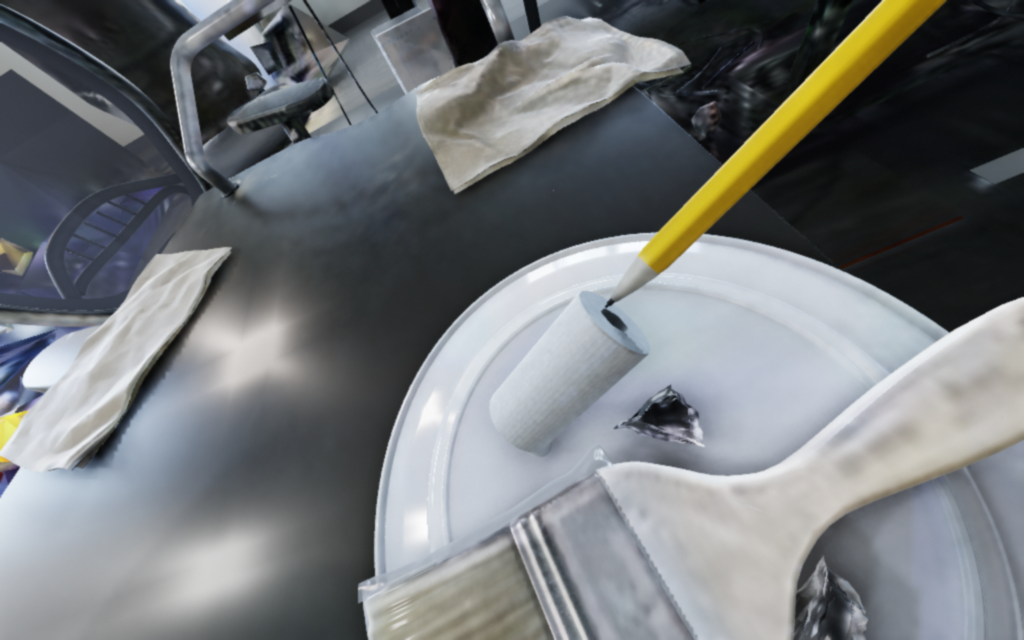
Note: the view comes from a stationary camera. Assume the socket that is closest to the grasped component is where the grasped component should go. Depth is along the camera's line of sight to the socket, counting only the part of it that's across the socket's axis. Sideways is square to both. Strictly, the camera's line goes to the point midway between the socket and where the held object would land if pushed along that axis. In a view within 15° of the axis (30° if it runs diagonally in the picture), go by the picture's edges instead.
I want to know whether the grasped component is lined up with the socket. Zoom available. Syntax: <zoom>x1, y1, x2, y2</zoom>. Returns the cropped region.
<zoom>530, 200, 700, 370</zoom>
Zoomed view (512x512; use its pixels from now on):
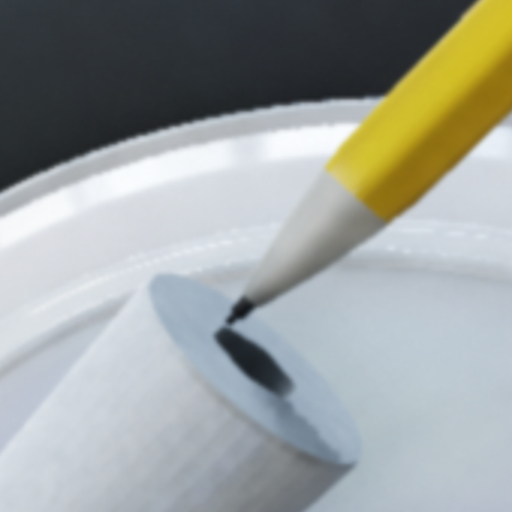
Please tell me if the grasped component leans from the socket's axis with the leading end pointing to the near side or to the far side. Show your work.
If it were straight, the grasped component would be seen about 73° from end-on
It's seen about 78° from end-on
Its rear end leans 78 - 73 = 5° to the far side, so its leading end points to the near side
Answer: near side
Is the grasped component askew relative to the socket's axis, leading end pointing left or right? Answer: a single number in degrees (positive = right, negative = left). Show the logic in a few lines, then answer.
Leading end at (227, 323)
20 mm back along its center line: (427, 125)
If it were straight, that would be at (417, 117)
The difference has a component of 12.5 px right
At about 14.43 px/mm, that's 12.5 / 14.43 = 0.9 mm
Its rear end leans asin(0.9 / 20) = 3° that way, so its leading end points left
Answer: -3
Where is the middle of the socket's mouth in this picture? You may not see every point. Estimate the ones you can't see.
(255, 362)
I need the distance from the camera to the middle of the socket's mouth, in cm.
8.1 cm
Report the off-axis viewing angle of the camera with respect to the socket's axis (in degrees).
73
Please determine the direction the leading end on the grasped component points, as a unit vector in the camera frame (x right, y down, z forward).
[-0.59, 0.69, 0.41]
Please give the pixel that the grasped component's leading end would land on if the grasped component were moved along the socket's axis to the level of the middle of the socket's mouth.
(220, 331)
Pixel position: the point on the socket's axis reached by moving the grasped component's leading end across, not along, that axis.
(263, 354)
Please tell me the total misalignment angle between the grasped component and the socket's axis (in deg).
6
